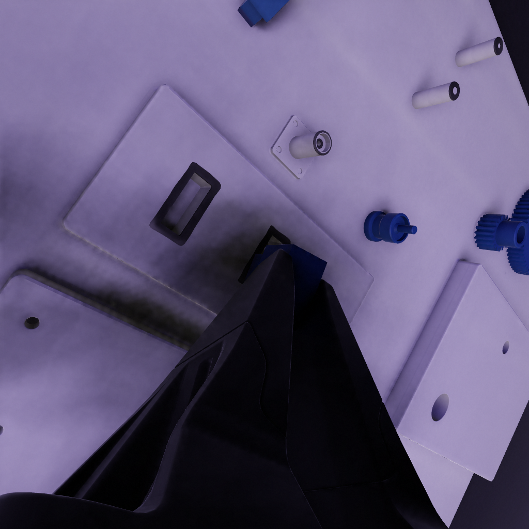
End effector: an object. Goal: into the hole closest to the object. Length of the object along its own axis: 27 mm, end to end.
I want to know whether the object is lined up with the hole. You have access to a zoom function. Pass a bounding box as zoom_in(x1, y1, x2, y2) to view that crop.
zoom_in(150, 180, 320, 350)
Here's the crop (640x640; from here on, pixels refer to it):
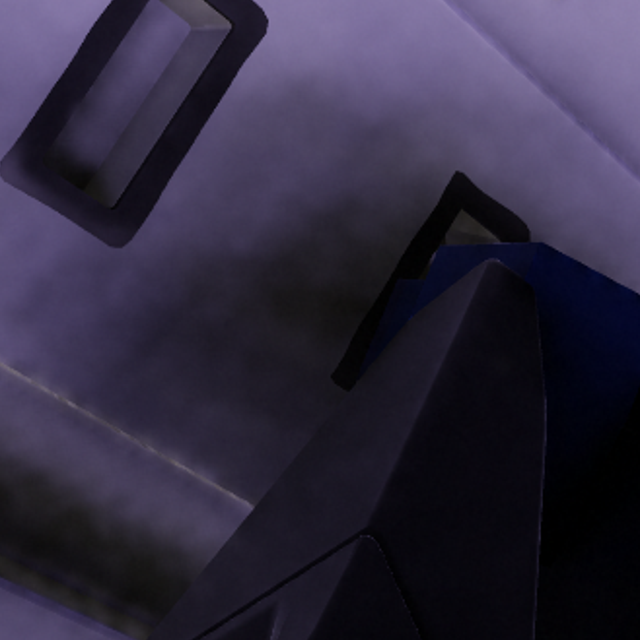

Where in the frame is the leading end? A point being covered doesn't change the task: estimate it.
(399, 380)

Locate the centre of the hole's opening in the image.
(448, 310)

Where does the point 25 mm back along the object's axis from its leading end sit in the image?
(542, 407)

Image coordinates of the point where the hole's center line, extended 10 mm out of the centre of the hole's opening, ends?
(506, 328)

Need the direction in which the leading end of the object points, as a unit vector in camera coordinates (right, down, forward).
[-0.43, -0.03, 0.90]

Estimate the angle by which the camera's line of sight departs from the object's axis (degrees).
25 degrees

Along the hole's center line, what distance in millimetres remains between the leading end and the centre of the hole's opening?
8.2 mm

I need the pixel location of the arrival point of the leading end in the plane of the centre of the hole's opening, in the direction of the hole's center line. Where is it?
(356, 362)

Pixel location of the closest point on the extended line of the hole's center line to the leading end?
(495, 325)

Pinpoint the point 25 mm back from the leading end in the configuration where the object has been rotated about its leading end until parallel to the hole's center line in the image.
(569, 452)

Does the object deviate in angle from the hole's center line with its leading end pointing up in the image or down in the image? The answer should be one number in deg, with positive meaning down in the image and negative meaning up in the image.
6

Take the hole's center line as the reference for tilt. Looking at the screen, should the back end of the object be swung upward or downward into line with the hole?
downward

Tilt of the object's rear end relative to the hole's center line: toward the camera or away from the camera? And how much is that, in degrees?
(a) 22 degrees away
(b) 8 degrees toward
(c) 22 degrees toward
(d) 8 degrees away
b

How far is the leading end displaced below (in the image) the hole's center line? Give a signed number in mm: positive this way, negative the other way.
7.8

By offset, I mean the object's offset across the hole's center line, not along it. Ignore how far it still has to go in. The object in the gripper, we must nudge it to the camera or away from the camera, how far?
Away from the camera, 7.8 mm.

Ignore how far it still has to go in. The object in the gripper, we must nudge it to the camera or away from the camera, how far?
Away from the camera, 7.8 mm.
